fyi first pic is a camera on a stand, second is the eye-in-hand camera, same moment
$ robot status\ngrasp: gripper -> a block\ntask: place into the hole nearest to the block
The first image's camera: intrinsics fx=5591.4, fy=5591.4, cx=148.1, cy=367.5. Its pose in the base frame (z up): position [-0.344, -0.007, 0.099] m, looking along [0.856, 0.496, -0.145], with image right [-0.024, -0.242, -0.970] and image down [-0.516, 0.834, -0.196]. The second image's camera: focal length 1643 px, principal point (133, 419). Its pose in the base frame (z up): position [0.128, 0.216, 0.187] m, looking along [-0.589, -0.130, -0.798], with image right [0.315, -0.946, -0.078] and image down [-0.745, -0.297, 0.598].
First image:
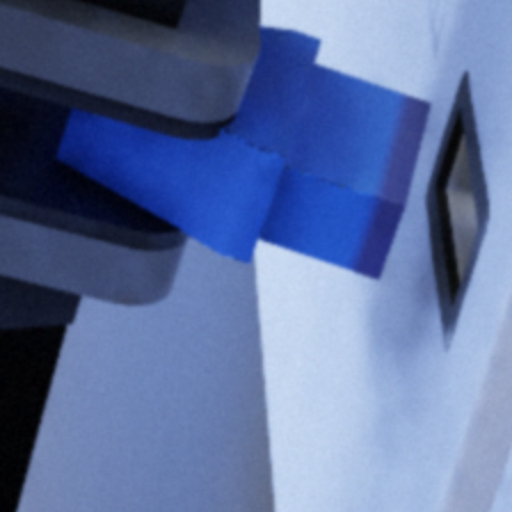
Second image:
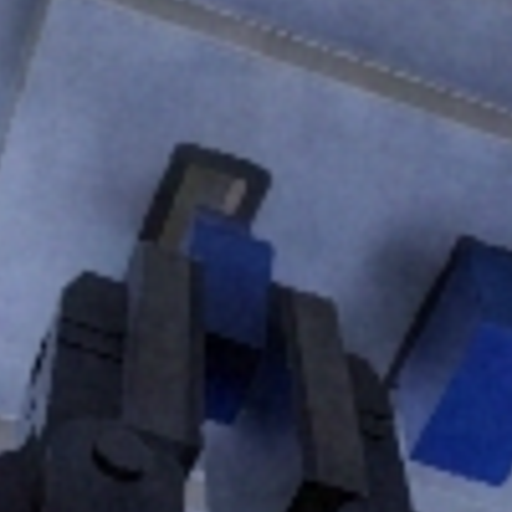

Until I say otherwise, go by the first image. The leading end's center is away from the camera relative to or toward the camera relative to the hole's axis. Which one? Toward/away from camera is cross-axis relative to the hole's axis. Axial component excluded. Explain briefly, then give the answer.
The first image: leading end at (406, 190), hole at (456, 205)
The second image: leading end at (196, 280), hole at (191, 239)
Let g be the gap along the axis, d the offset away from the first image's camera, and s the offset downward in the first image
s ≈ -0.4 mm
In the first image it looks 4.0 mm out along the axis: 0.98 g + 0.19 d = 4.0
In the second image it looks 4.8 mm out along the axis: 0.51 g - 0.84 d + 0.19 s = 4.8
Solving: g = 4.7 mm, d = -3.0 mm
Final answer: toward
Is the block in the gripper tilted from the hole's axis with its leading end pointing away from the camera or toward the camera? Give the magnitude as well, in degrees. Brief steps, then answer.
If it were straight, the block would be seen about 79° from end-on
It's seen about 88° from end-on
Its rear end leans 88 - 79 = 9° away from the camera, so its leading end points toward the camera
Final answer: toward, 9°
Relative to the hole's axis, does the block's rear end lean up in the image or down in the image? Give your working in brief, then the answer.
Leading end at (406, 190)
10 mm back along its center line: (281, 148)
If it were straight, that would be at (279, 164)
The difference has a component of 15.7 px up in the image
At about 13.14 px/mm, that's 15.7 / 13.14 = 1.2 mm
Its rear end leans asin(1.2 / 10) = 7° that way, so its leading end points down in the image
Final answer: up
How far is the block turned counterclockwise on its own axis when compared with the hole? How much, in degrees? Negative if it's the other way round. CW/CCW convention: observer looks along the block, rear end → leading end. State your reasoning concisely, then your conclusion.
Across its leading end, its midline runs from (393, 226) to (419, 154)
Matched to the hole, that would run from (393, 226) to (419, 154)
So it's rolled about 0°
Final answer: 0
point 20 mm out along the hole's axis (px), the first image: (204, 153)
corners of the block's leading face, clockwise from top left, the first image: (432, 102), (405, 207), (379, 281), (406, 174)
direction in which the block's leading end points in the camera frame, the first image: [0.95, 0.32, 0.01]
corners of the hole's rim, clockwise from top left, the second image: (189, 161), (250, 182), (194, 312), (136, 293)
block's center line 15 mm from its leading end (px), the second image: (203, 332)
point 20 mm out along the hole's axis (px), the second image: (182, 331)
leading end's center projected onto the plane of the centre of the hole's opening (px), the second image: (198, 260)
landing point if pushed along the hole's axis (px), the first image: (464, 202)
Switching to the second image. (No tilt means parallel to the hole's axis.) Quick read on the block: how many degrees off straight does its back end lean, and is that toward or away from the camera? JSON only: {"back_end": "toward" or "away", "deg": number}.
{"back_end": "toward", "deg": 10}
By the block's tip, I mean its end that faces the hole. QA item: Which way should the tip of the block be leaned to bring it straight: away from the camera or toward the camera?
The tip should be leaned 10° toward the camera.
